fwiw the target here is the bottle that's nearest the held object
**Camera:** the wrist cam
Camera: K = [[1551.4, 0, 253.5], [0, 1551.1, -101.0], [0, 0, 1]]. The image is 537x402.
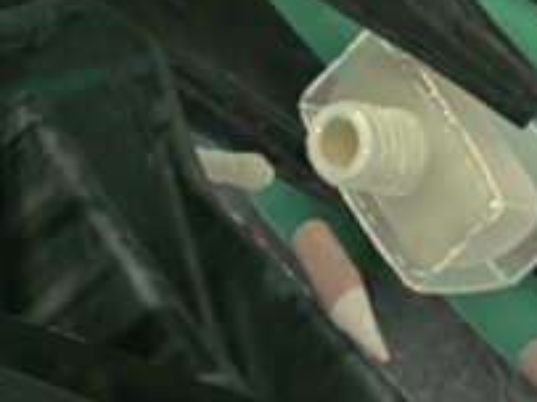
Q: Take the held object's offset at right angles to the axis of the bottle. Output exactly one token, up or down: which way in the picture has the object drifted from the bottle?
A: down
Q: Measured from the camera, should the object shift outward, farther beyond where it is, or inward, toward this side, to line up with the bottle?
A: Inward
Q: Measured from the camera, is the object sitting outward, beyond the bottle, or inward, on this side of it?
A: Outward
